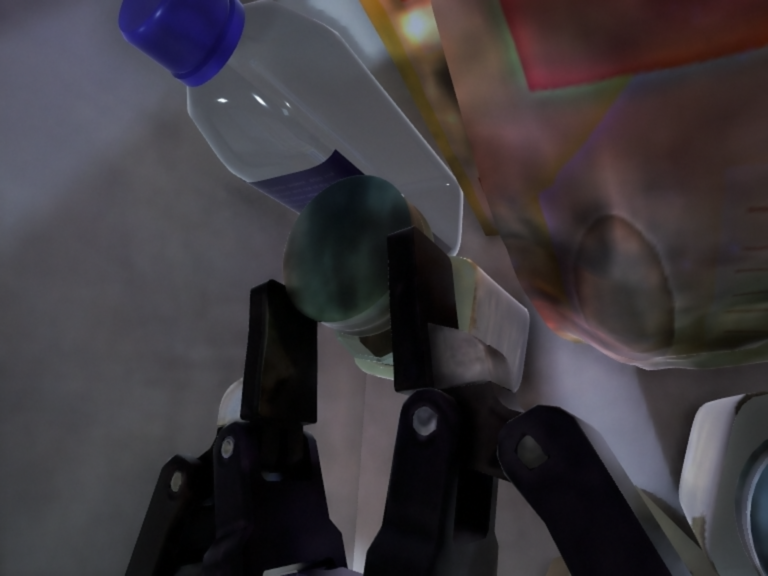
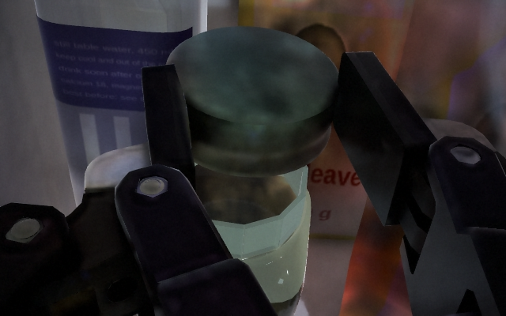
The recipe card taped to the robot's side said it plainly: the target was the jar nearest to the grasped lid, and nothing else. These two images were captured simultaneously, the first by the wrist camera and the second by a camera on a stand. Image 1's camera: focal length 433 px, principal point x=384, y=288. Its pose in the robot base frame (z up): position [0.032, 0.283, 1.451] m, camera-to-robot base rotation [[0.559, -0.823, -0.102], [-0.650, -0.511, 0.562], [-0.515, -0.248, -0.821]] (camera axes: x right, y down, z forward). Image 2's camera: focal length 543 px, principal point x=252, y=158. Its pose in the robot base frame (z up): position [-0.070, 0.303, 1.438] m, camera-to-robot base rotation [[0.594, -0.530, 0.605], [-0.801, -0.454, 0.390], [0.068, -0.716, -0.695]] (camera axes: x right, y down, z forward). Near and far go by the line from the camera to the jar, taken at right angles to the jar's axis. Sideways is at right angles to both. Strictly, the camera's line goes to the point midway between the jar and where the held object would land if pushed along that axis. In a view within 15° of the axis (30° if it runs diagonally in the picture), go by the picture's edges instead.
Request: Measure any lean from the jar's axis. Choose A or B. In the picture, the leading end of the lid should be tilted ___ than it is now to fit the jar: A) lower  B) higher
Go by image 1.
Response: B
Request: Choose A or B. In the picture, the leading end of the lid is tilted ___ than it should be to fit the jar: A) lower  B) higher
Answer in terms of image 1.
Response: A
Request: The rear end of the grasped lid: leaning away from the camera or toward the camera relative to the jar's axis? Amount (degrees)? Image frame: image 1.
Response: 0°
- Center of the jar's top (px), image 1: x=378, y=301
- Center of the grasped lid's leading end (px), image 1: x=368, y=264
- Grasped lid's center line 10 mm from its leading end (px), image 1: x=351, y=252
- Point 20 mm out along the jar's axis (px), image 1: x=341, y=286
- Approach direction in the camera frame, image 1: [0.51, 0.25, 0.82]
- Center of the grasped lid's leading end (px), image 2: x=247, y=119
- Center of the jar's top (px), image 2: x=236, y=170
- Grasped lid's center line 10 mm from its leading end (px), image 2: x=251, y=88
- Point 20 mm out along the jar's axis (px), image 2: x=239, y=112
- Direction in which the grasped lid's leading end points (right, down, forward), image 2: [-0.09, 0.75, 0.65]
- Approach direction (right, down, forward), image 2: [-0.07, 0.72, 0.69]
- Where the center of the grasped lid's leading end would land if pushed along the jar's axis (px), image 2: x=245, y=147
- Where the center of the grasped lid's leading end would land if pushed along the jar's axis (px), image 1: x=386, y=273
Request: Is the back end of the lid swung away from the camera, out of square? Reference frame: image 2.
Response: Yes
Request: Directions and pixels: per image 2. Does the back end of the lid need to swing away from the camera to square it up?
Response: No
